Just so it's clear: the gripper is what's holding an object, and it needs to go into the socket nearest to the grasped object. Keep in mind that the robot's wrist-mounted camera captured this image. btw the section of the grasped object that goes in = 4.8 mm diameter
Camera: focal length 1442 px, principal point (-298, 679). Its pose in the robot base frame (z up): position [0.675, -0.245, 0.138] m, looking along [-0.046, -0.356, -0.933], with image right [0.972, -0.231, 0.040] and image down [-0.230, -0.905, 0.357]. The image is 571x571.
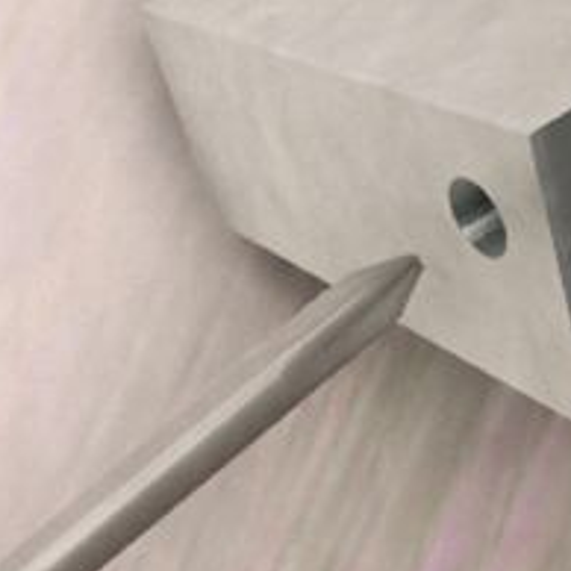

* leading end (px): (418, 258)
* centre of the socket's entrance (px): (477, 218)
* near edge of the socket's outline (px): (496, 207)
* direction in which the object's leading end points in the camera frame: [0.77, -0.64, -0.02]
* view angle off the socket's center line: 66.9°
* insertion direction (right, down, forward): [0.85, -0.50, -0.15]
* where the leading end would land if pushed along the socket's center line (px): (447, 241)
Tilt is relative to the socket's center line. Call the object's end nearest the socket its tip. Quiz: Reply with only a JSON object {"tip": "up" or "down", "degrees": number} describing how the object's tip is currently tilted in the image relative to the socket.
{"tip": "up", "degrees": 9.5}
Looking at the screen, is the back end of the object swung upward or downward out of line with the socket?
downward
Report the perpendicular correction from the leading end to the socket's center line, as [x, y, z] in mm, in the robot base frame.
[-0.6, 1.9, 5.0]
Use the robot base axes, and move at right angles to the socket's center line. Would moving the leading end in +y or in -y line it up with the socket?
+y
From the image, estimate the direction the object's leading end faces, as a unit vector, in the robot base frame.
[0.89, 0.41, -0.18]
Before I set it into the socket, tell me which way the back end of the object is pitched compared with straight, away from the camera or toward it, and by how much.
Toward the camera by 7.6°
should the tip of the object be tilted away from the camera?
no
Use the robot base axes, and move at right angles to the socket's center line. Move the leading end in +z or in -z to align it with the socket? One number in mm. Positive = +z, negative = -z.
5.0
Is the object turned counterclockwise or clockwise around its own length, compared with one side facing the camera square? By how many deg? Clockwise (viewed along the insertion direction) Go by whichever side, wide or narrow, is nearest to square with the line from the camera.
clockwise, 30.1°
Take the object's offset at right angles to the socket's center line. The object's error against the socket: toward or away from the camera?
Away
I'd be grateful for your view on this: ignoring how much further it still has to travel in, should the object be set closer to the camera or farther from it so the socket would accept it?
closer
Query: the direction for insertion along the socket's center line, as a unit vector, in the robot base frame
[0.95, 0.31, 0.00]
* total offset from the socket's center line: 5.4 mm
